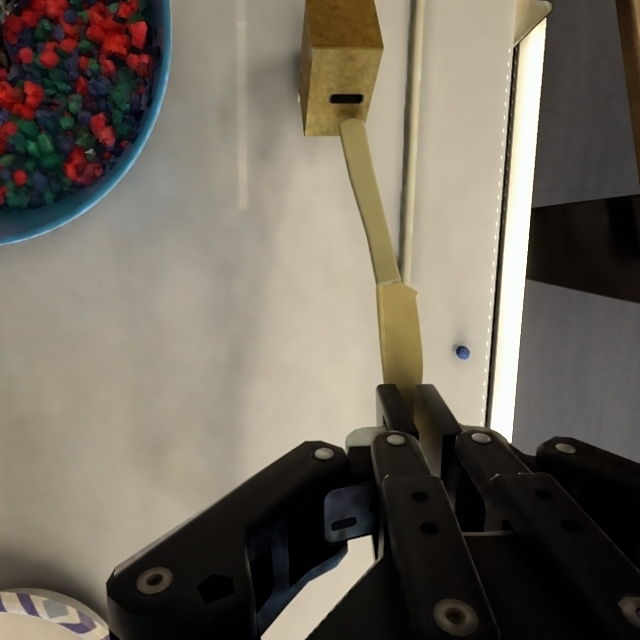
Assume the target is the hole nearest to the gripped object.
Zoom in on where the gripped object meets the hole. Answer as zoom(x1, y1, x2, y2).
zoom(280, 90, 430, 240)
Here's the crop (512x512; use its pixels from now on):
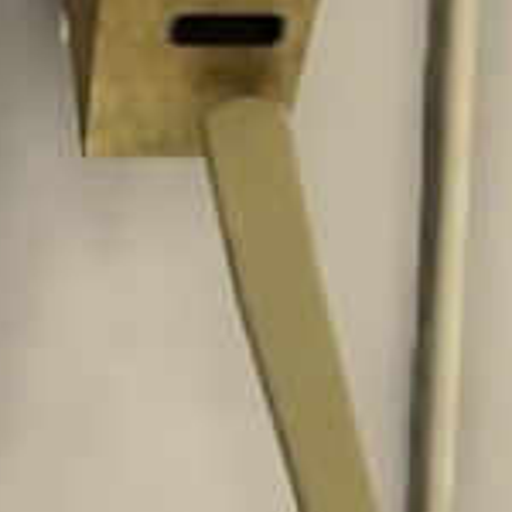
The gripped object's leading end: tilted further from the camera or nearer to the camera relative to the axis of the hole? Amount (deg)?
1.1 degrees further
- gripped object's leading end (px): (239, 100)
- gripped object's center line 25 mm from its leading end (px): (266, 253)
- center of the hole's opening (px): (227, 30)
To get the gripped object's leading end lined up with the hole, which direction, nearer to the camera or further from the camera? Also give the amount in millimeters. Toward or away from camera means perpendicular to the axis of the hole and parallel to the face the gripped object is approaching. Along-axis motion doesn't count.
10 mm nearer
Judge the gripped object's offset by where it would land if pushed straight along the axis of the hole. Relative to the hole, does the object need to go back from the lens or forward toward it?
Forward toward the lens, 10 mm.
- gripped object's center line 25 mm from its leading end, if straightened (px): (264, 256)
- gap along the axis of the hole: 2 mm
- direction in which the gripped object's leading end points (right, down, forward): [-0.11, -0.92, 0.39]
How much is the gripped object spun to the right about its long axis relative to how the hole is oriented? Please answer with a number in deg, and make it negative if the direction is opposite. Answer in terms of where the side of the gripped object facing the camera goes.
-6.0
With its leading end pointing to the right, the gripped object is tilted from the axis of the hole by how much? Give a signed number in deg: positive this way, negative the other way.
-0.6
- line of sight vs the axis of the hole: 45.1 degrees
